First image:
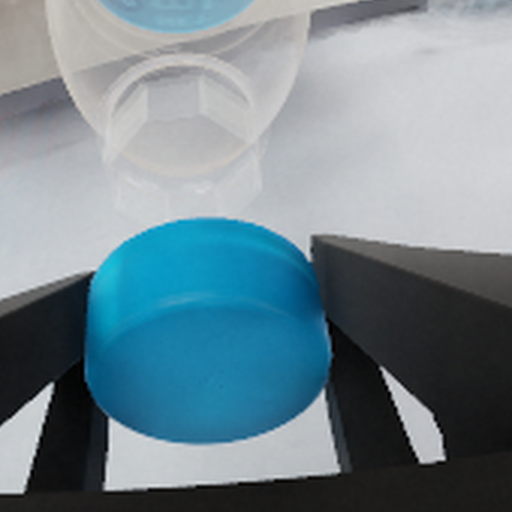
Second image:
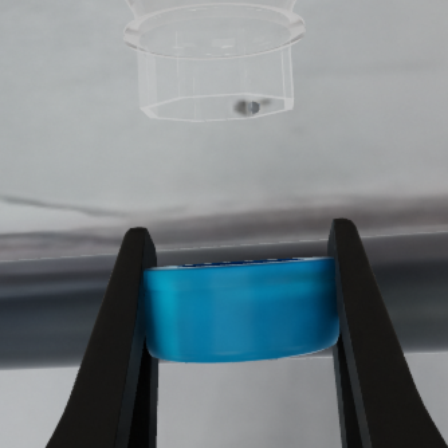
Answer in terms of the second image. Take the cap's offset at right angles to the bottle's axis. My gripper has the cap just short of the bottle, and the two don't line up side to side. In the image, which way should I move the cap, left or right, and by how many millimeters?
Left, 2.0 mm
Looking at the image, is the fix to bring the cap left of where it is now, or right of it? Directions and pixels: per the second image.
The fix is to bring it left.
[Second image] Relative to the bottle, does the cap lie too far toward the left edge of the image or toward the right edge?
It lies too far toward the right edge.
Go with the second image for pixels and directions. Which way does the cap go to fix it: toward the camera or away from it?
Toward the camera, 2.9 mm.
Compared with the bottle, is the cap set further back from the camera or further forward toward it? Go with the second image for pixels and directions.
Further back
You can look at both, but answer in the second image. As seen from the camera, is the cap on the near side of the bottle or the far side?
far
